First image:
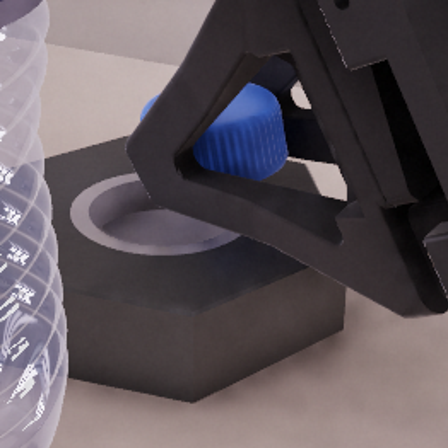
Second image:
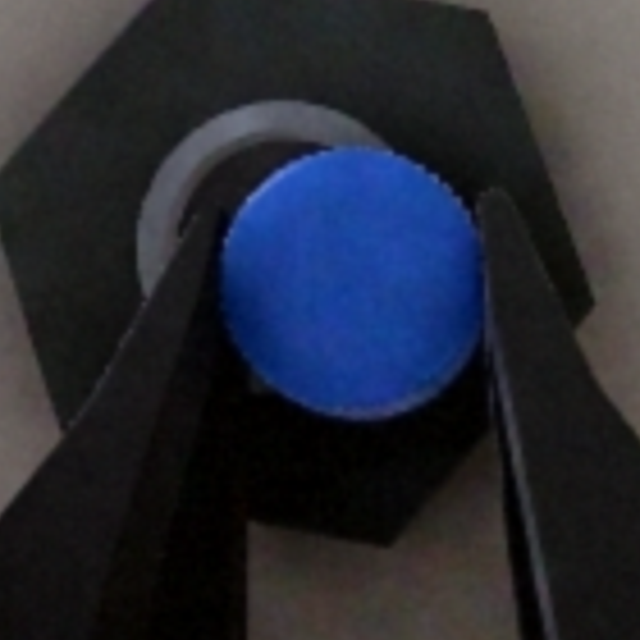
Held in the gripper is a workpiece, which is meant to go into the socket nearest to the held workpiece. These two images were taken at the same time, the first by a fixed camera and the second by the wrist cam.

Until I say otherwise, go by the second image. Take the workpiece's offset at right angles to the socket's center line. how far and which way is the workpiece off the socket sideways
10.5 mm right
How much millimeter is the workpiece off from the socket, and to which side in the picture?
10.5 mm to the right
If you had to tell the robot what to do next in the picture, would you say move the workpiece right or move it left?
I'd say move it left.
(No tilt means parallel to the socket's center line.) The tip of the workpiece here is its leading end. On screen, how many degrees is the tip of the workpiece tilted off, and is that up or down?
7°, down
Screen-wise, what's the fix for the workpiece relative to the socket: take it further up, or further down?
Take it further up on the screen.
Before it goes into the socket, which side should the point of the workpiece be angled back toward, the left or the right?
It should be angled back toward the left.
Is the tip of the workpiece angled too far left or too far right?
Too far right
